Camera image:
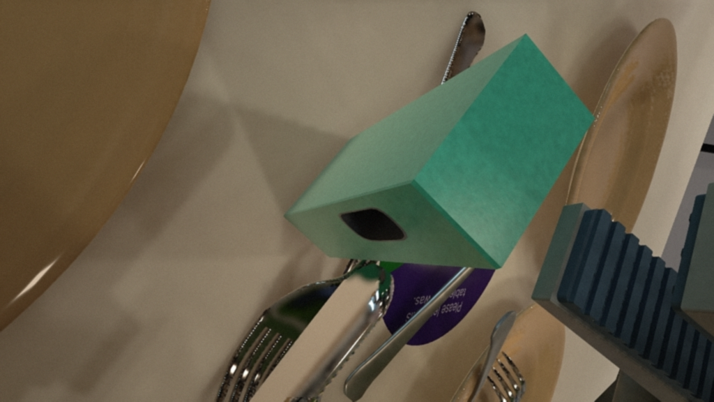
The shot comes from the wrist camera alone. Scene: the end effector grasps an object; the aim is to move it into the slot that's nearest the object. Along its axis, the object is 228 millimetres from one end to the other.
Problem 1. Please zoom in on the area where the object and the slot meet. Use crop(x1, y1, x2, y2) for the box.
crop(230, 112, 520, 402)
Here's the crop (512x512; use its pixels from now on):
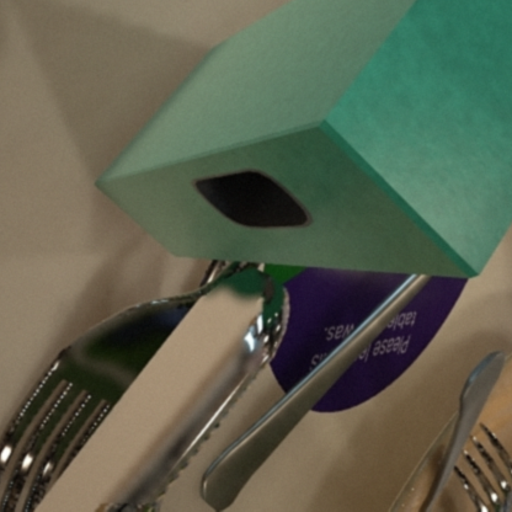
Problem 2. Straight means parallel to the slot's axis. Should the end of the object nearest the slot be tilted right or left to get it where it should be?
left
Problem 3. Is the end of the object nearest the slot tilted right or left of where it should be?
right
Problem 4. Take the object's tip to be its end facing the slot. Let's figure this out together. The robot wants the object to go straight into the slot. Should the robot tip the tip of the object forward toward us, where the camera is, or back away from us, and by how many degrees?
Back away from us, 8.8 degrees.
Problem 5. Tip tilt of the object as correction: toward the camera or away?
As correction, the tip should be tilted 8.8° away from the camera.
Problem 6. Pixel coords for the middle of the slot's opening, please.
[248, 201]
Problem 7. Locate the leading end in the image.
[271, 279]
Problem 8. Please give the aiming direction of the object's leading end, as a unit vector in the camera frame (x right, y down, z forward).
[0.64, -0.75, 0.17]
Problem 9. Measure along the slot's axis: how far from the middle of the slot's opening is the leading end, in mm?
5.9 mm
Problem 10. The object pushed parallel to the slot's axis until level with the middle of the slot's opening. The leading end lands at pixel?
[299, 240]
